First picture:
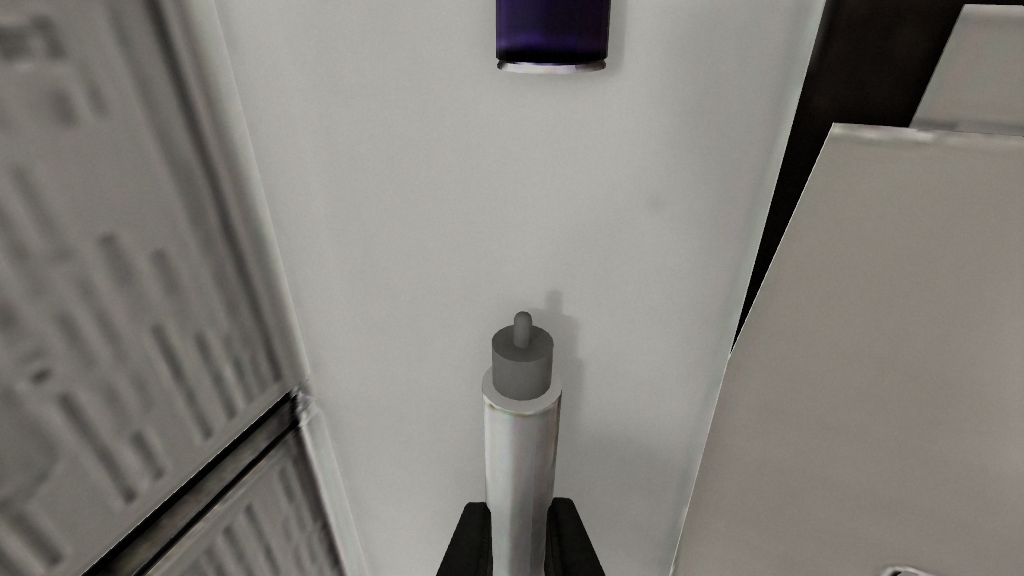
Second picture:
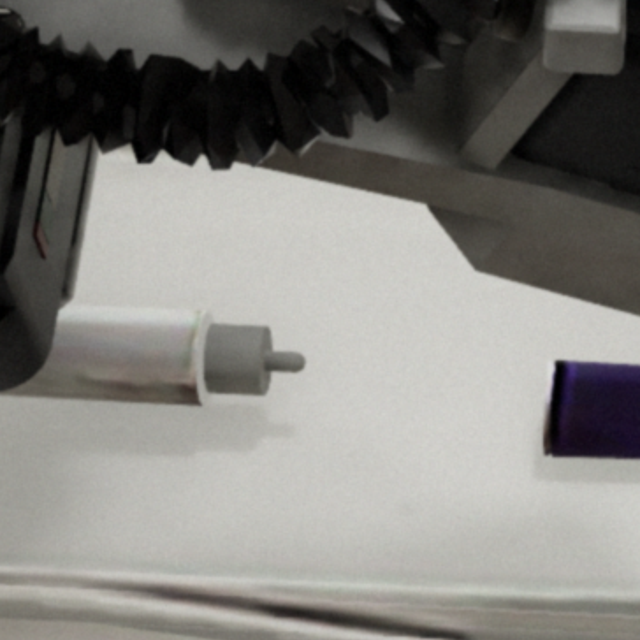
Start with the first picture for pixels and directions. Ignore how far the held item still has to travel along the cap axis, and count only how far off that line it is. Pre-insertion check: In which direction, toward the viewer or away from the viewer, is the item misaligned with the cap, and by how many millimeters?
Toward the viewer, 4 mm

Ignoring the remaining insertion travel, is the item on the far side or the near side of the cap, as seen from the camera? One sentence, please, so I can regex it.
It is on the near side.

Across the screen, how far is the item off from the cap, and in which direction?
3 mm to the left

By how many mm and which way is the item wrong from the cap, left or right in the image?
3 mm left
